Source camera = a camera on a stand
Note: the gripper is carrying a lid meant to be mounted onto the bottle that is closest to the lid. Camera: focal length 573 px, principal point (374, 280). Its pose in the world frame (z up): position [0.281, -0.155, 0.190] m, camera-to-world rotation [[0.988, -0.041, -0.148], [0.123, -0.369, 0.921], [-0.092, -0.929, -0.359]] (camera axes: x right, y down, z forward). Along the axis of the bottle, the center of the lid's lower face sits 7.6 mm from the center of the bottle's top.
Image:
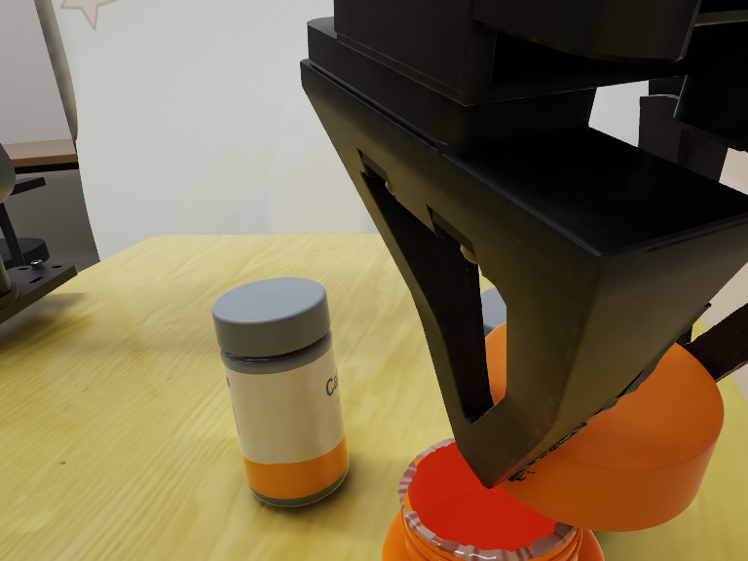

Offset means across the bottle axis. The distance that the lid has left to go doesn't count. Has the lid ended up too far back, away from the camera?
Yes

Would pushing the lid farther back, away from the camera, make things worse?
Yes

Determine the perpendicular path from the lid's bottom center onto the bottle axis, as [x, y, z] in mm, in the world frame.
[-21.1, -8.7, 0.0]

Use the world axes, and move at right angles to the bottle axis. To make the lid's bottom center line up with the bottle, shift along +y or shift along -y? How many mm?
8.7 mm -y

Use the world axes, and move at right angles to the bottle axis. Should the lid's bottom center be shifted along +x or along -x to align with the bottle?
-x

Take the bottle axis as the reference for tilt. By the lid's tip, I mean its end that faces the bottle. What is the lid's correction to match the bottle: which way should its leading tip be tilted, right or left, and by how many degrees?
Right, 6.3 degrees

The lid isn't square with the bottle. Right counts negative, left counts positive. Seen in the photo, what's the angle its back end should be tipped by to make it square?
6.3°

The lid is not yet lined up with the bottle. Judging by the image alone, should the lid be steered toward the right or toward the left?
Toward the left

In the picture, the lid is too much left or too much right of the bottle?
Too much right

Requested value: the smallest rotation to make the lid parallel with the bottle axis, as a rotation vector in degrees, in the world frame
[-9, -5, 0]

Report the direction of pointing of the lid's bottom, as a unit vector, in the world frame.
[-0.09, 0.16, -0.98]

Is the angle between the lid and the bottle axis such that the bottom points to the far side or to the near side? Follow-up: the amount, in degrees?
8.6° to the far side

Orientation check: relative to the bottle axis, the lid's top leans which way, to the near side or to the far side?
near side
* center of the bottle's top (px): (487, 487)
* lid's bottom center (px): (578, 434)
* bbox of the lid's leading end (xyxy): [467, 364, 701, 532]
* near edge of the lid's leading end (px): (584, 529)
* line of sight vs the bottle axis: 48.8°
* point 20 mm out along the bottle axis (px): (485, 411)
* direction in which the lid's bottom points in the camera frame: [0.02, 0.86, 0.52]
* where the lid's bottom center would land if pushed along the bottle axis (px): (577, 462)
